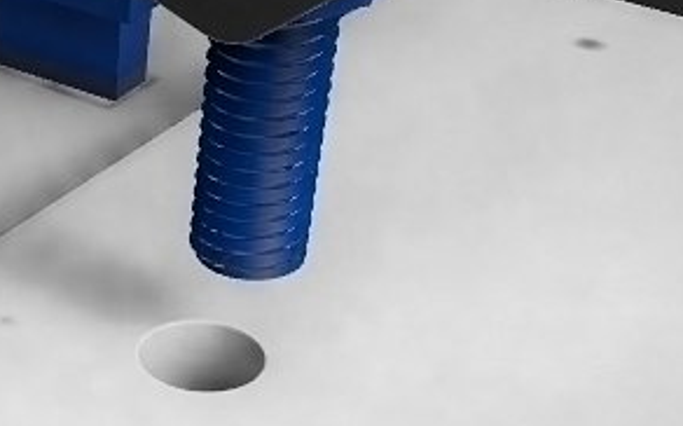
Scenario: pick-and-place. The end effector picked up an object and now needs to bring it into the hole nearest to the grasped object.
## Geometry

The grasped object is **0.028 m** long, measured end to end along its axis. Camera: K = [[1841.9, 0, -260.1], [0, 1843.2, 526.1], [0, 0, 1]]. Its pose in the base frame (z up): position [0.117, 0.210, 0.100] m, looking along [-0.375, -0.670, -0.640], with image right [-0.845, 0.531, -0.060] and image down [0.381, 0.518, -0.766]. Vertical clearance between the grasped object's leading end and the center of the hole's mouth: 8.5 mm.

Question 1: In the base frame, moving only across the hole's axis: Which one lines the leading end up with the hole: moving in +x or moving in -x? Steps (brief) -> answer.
Move right ≈ -2.3 mm, along [-0.68, 0.73, 0.00]
Move away from the camera ≈ -1.1 mm, along [-0.73, -0.68, 0.00]
x: -2.3 × -0.68 + -1.1 × -0.73 = 2.4 mm
Answer: +x
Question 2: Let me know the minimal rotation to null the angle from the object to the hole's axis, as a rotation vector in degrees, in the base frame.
[0, -1, 0]
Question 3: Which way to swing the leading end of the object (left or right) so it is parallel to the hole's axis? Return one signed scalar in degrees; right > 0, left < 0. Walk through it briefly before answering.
Leading end at (247, 249)
10 mm back along its center line: (262, 123)
If it were straight, that would be at (264, 122)
The difference has a component of 1.6 px left
At about 15.26 px/mm, that's 1.6 / 15.26 = 0.1 mm
Its top leans asin(0.1 / 10) = 1° that way, so its leading end points right
Answer: -1
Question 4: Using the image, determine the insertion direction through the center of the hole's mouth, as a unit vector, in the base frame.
[0.00, 0.00, -1.00]
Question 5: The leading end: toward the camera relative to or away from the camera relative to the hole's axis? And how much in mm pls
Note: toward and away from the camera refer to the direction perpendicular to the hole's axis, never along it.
1.1 mm away
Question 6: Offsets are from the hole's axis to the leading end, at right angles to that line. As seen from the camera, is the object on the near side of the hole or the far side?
far
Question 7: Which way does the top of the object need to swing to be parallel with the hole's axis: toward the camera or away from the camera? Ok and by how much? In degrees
1° away
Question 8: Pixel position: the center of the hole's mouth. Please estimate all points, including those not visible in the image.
(201, 354)
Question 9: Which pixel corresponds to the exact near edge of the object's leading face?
(243, 281)
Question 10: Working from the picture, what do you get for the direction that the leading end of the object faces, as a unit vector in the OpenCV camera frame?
[0.08, 0.75, 0.65]
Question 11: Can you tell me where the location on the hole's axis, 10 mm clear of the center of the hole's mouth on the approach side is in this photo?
(215, 237)
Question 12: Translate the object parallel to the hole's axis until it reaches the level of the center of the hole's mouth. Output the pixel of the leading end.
(233, 348)
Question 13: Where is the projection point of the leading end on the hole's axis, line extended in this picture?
(213, 255)
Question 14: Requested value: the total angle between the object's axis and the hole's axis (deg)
1
